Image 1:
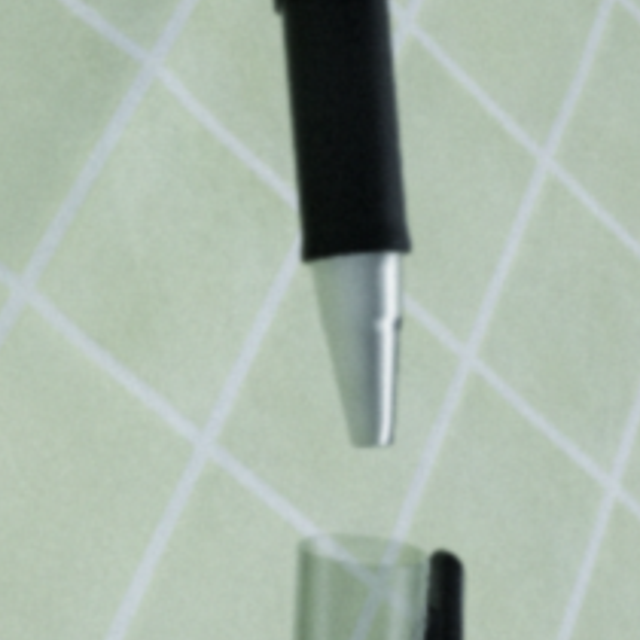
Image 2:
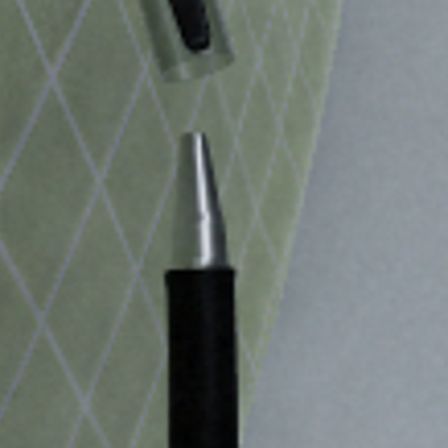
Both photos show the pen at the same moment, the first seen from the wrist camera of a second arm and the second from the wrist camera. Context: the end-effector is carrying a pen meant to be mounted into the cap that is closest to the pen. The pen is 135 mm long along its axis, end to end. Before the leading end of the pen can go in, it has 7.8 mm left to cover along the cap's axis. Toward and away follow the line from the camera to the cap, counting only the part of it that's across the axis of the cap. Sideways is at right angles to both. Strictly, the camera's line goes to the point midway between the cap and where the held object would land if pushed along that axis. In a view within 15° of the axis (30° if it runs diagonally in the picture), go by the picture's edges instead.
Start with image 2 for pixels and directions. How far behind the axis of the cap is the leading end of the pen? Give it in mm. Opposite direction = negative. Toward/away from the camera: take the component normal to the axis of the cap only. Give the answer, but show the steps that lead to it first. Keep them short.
Image 2: leading end at (192, 134), cap at (197, 68)
Image 1: leading end at (372, 447), cap at (361, 549)
Let g be the gap along the axis, d the offset away from image 2's camera, and s the offset to the right in image 2
s ≈ -2.6 mm
In image 2 it looks 7.1 mm out along the axis: 0.97 g + 0.25 d = 7.1
In image 1 it looks 0.3 mm across the axis (right is positive): -0.87 d + 0.5 s = 0.3
Solving: g = 7.8 mm, d = -1.8 mm
Answer: -1.8
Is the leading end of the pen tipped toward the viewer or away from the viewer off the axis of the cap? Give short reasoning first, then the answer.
If it were straight, the pen would be seen about 79° from end-on
It's seen about 82° from end-on
Its back end leans 82 - 79 = 3° away from the viewer, so its leading end points toward the viewer
Answer: Toward
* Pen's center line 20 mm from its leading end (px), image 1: (351, 202)
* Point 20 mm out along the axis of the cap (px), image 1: (377, 298)
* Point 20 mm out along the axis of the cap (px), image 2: (240, 233)
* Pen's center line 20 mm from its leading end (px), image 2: (201, 310)
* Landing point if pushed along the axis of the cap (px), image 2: (175, 70)
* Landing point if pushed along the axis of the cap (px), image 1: (366, 540)
